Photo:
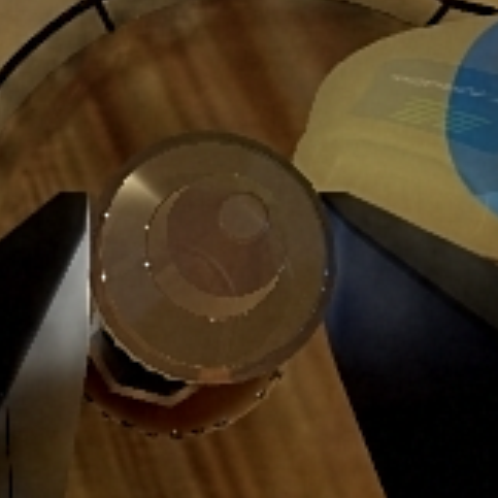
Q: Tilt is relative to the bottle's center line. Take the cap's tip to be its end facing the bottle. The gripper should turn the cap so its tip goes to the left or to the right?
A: So the tip goes to the right.
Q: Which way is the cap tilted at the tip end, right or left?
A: Left
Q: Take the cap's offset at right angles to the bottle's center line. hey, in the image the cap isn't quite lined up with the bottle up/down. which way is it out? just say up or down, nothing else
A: up
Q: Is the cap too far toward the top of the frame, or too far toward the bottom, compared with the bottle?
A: Too far toward the top
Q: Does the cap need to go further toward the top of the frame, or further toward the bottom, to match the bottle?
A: Further toward the bottom
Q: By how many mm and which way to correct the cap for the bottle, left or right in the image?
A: 7.2 mm left
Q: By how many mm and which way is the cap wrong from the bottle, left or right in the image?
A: 7.2 mm right
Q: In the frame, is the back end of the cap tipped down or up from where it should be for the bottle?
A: up
